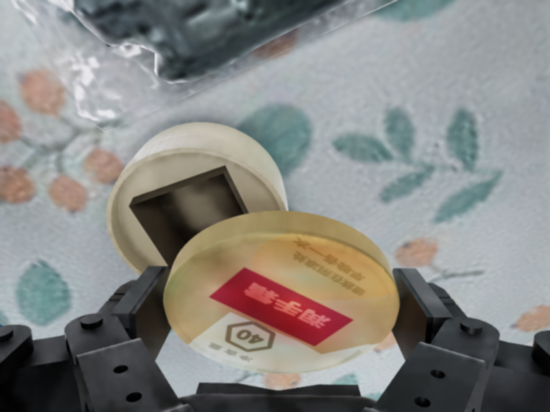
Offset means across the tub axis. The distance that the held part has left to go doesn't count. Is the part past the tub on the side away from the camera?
Yes
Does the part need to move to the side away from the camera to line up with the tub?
No
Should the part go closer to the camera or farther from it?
Closer
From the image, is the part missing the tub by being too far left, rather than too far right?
No
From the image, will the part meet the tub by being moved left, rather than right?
Yes
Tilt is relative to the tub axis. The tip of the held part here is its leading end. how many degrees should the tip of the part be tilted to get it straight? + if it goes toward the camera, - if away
-9°
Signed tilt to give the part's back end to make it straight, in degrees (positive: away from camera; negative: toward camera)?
-9°
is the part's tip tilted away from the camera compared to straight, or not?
no
